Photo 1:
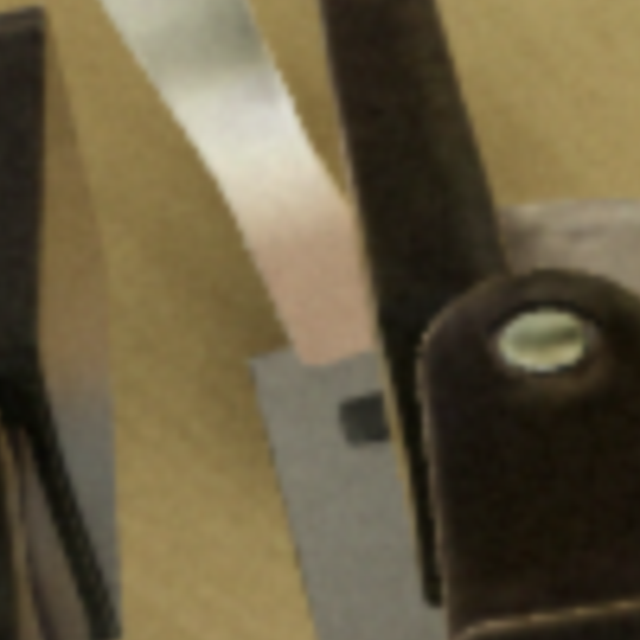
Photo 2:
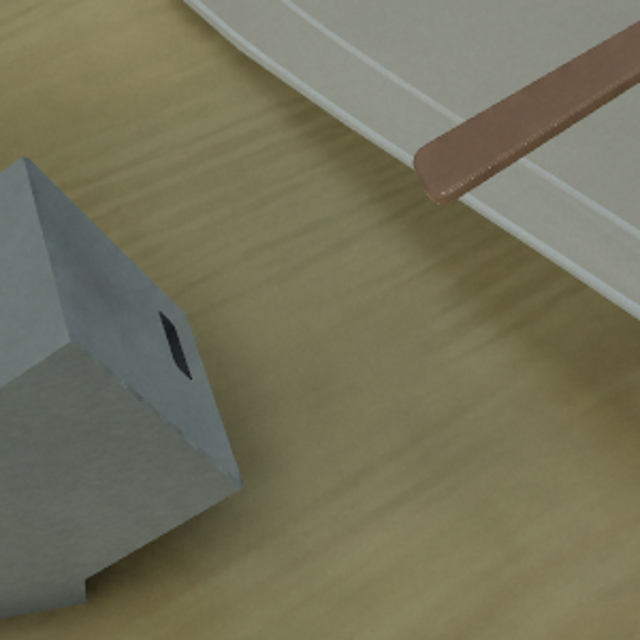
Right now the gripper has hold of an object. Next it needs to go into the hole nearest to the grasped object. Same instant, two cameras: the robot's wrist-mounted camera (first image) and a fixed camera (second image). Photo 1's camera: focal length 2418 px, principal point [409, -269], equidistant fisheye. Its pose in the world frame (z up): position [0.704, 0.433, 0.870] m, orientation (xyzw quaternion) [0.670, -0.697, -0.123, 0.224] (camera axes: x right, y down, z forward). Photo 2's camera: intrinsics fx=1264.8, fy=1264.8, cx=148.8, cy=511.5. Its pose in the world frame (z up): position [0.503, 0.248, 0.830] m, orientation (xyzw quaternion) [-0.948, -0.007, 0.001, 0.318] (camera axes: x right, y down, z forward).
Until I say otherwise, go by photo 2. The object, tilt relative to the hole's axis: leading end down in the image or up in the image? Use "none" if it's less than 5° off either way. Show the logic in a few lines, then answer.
Leading end at [421, 183]
30 mm back along its center line: [597, 76]
If it were straight, that would be at [595, 72]
The difference has a component of 4.5 px down in the image
At about 6.58 px/mm, that's 4.5 / 6.58 = 0.7 mm
Its tail end leans asin(0.7 / 30) = 1° that way, so its leading end points up in the image
Final answer: none
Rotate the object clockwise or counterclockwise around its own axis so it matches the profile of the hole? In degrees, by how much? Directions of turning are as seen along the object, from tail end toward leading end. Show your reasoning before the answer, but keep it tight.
Across its leading end, its midline runs from [410, 161] to [433, 206]
Matched to the hole, that would run from [410, 162] to [433, 204]
So it's rolled about 4° counterclockwise
Final answer: 4° clockwise
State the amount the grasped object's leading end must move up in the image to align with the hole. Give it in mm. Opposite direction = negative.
-0.5
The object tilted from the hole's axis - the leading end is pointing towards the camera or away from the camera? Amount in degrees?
0°
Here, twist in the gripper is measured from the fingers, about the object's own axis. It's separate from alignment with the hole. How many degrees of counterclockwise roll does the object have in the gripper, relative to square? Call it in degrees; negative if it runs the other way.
8
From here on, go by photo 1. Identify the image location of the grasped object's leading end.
[359, 339]
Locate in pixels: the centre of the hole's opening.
[401, 410]
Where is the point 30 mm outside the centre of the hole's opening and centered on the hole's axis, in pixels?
[369, 361]
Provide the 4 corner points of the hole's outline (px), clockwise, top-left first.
[335, 403], [456, 370], [468, 416], [347, 449]
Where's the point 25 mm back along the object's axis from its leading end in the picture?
[324, 275]
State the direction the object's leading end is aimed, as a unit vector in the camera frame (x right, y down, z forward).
[0.10, 0.45, 0.89]
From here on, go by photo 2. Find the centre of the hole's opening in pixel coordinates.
[175, 344]
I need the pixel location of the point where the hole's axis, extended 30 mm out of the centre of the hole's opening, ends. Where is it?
[321, 251]
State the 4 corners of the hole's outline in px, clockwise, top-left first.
[157, 308], [174, 324], [193, 382], [175, 366]
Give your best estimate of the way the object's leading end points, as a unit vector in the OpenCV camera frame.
[-0.83, 0.46, 0.33]
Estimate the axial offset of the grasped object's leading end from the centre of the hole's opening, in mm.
49.4
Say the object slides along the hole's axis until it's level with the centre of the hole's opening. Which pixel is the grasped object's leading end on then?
[170, 343]
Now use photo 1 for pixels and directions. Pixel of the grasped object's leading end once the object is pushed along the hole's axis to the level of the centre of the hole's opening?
[414, 422]
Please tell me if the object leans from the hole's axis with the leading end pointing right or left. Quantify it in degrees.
0°
